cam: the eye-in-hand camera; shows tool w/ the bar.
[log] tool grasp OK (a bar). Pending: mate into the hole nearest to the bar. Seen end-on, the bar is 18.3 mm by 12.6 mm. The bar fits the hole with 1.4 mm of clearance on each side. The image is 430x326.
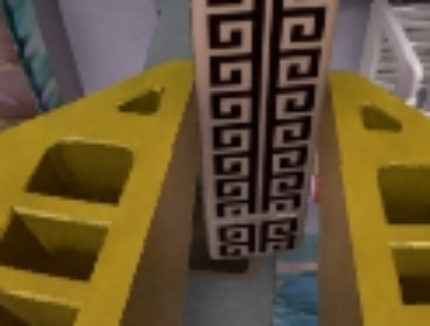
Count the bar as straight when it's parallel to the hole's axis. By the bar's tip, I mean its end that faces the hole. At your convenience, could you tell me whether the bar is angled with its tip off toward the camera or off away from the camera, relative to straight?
Toward
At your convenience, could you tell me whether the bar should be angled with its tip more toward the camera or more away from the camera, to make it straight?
Away
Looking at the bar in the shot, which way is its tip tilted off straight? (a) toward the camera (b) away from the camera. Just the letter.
a
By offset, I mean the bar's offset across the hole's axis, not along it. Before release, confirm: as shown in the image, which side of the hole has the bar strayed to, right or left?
Right
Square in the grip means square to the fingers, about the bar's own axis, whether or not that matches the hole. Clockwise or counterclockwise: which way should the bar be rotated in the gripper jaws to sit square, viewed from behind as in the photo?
Clockwise
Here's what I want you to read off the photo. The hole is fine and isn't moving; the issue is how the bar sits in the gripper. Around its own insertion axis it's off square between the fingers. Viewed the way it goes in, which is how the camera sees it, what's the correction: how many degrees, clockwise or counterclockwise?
12.2 degrees clockwise
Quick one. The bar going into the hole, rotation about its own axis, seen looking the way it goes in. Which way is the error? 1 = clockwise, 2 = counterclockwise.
2
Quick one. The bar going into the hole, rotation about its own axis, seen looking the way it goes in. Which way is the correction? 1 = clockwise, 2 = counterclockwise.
1
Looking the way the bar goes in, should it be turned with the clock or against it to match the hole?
With it
